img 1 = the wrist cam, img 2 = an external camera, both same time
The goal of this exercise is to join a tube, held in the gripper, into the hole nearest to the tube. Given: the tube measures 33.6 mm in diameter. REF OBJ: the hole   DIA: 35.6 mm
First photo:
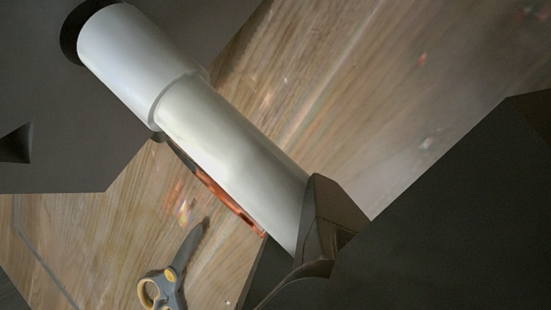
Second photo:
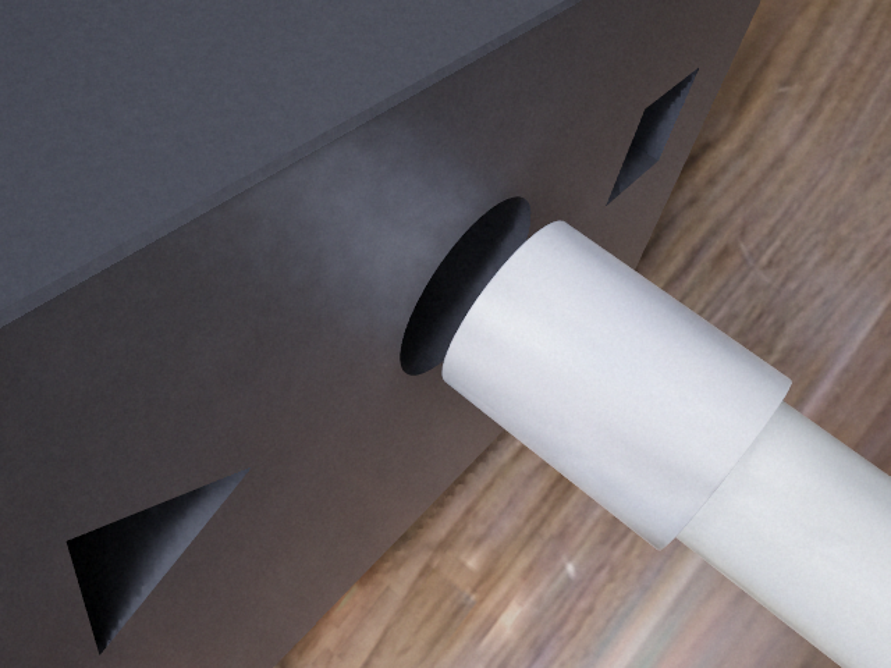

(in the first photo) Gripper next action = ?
Tilt the tube's tail end 4 degrees to the near side, pivoting on its leading end. Shift the tube 2.5 mm toward the bottom of the picture. Then slide it straight in.

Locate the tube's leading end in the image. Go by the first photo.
(112, 37)

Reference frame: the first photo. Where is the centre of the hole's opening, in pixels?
(100, 33)

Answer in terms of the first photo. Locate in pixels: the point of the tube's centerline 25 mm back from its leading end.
(150, 72)

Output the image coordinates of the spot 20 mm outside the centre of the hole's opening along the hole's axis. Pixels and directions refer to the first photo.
(127, 60)

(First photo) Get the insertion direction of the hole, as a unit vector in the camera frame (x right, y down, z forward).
[-0.71, -0.66, 0.25]

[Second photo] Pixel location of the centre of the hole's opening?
(468, 288)

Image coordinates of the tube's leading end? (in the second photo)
(505, 302)

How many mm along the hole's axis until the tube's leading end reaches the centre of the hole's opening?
6.2 mm

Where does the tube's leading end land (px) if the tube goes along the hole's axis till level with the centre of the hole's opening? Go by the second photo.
(476, 283)

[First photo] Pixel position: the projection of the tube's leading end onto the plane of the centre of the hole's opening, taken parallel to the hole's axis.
(104, 29)
